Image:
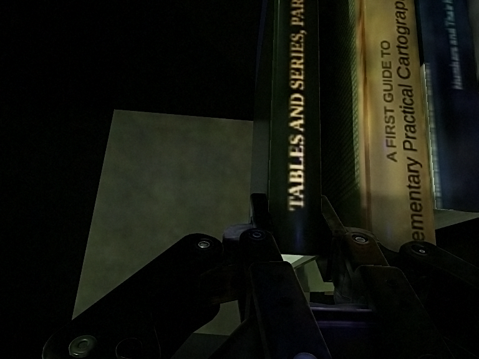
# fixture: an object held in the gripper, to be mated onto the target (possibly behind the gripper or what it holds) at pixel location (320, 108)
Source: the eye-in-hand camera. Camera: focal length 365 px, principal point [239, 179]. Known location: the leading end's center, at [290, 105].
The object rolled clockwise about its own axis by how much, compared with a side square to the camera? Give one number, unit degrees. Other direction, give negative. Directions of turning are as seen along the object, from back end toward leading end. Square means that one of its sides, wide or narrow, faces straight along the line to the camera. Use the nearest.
-31
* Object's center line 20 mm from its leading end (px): [262, 103]
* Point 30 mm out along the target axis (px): [277, 104]
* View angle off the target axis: 78 degrees
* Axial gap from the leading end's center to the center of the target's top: 20.6 mm
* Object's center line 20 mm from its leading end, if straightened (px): [262, 102]
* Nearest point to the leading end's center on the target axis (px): [291, 105]
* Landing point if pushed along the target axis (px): [318, 107]
